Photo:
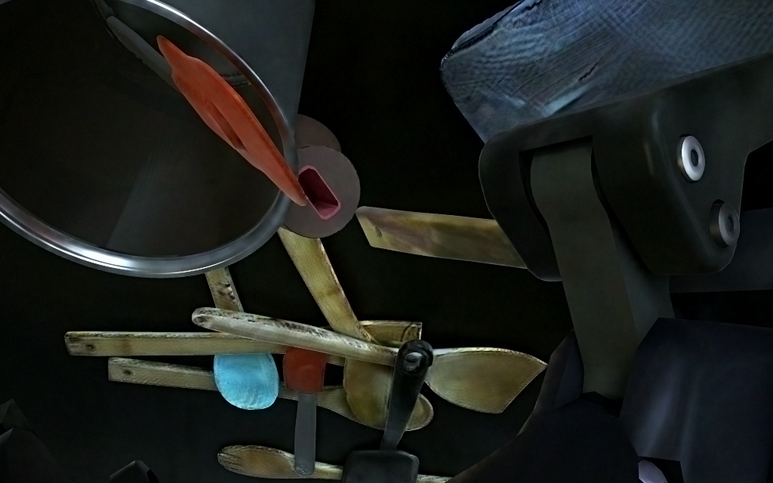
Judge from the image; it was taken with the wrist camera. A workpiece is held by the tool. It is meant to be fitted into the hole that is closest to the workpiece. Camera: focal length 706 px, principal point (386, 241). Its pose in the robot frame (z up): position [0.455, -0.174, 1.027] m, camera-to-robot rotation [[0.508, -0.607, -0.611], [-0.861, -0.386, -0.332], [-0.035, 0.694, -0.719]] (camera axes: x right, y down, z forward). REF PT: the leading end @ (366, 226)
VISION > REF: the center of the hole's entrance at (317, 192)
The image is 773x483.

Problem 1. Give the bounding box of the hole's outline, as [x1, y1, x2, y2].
[296, 168, 338, 216]
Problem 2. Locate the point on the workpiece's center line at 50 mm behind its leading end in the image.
(407, 231)
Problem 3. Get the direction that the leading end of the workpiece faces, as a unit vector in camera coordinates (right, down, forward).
[-0.43, -0.07, 0.90]
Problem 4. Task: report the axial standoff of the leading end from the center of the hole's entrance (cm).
2.24 cm
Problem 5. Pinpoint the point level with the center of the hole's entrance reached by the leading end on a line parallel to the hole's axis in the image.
(351, 221)
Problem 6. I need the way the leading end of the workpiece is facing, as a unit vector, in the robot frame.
[-0.73, 0.10, -0.68]
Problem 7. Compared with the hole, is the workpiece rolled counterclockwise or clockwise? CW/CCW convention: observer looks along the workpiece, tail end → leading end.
Clockwise
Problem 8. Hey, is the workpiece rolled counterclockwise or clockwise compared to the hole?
Clockwise
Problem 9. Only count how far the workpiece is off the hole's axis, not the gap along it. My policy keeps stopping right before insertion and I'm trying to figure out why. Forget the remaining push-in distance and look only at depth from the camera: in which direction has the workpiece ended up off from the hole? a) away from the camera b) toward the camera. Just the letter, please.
a
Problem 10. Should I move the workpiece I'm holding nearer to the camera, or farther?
I should move it nearer.
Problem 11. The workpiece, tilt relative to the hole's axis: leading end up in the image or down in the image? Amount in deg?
Down, 4.6 degrees
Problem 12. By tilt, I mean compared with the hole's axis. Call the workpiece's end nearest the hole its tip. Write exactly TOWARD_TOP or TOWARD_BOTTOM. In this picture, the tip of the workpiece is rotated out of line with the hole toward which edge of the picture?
TOWARD_BOTTOM
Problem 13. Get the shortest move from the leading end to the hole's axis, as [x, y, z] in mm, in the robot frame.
[7.5, 26.3, -2.5]
